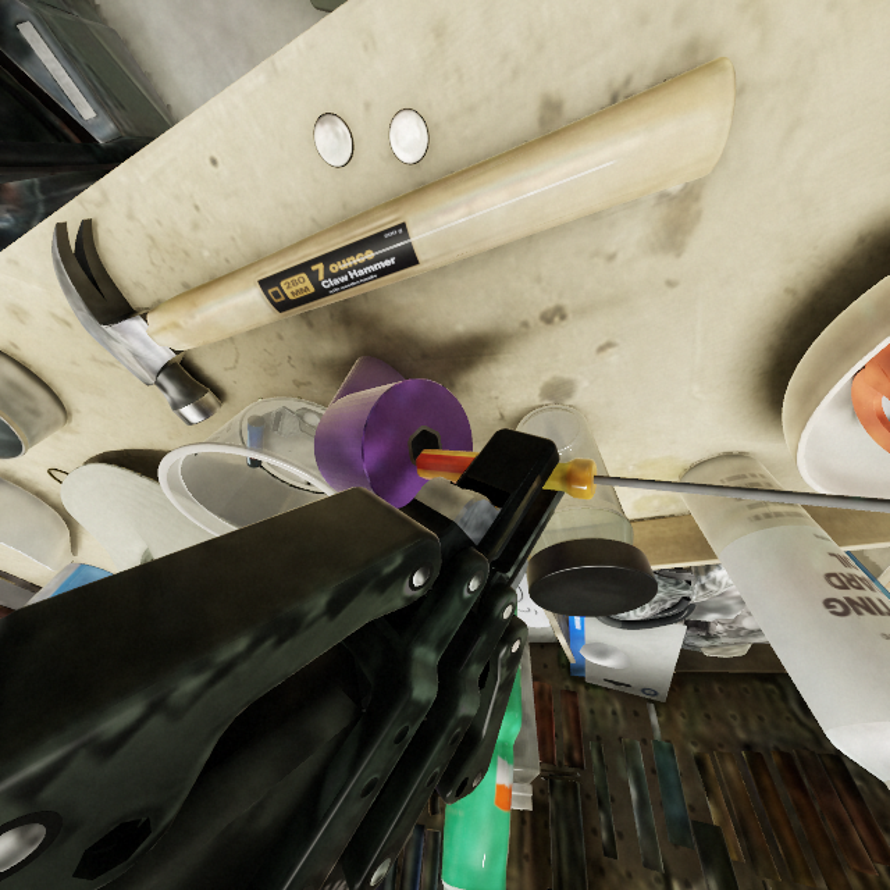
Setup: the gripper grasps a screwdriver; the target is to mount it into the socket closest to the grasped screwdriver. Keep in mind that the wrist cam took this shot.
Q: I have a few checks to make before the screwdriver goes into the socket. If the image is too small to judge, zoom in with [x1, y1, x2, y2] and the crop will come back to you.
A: [340, 400, 480, 540]
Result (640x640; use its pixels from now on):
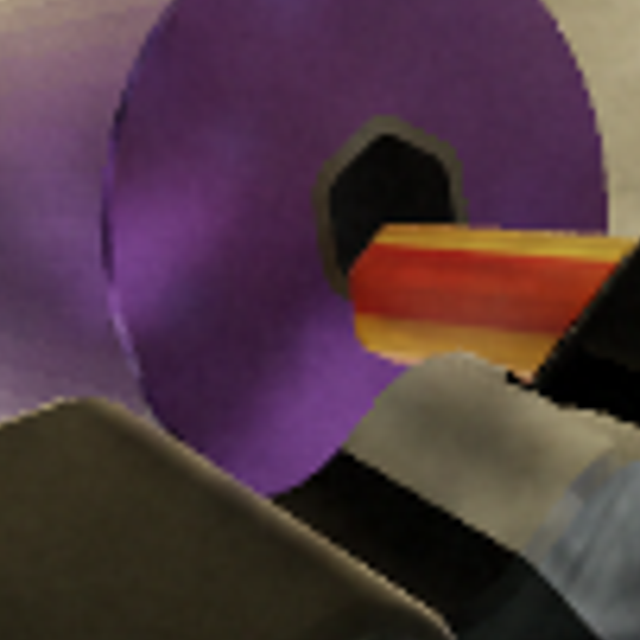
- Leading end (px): [386, 292]
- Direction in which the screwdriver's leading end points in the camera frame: [-0.81, -0.04, 0.58]
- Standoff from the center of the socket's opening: 1.8 mm
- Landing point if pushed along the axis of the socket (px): [373, 291]
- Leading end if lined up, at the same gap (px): [407, 217]
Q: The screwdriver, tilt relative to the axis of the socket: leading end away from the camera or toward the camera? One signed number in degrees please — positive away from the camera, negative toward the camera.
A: -13.6
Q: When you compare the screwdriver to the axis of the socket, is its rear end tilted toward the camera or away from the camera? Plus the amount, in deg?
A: Away, 13.6°
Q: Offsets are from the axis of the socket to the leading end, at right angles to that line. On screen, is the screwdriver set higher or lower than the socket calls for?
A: lower
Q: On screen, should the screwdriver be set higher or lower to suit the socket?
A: higher
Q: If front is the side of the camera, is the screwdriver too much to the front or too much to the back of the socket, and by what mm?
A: Too much to the front, 1.8 mm.
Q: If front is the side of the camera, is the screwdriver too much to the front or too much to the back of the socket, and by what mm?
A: Too much to the front, 1.8 mm.
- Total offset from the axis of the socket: 6.7 mm
